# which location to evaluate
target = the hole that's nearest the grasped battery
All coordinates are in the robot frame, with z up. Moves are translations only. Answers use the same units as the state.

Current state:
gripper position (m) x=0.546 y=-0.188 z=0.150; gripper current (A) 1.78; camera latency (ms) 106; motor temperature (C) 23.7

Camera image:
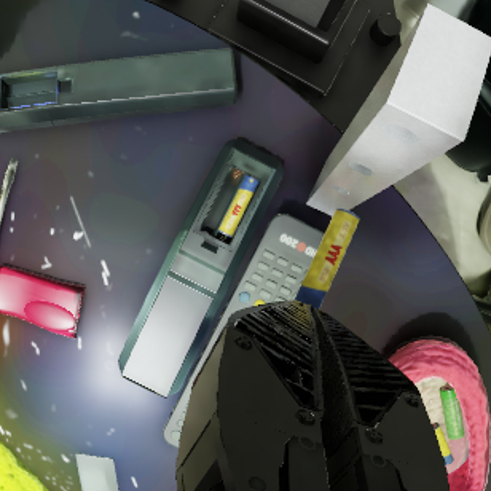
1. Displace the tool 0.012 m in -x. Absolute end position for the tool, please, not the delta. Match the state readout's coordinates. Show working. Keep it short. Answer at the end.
Now at x=0.546 y=-0.188 z=0.150
Move by x=-0.012 y=0.000 z=0.000
x: 0.546 - 0.012 = 0.534
y: -0.188 + 0.000 = -0.188
z: 0.150 + 0.000 = 0.150
=> x=0.534 y=-0.188 z=0.150
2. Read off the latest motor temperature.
23.7 C
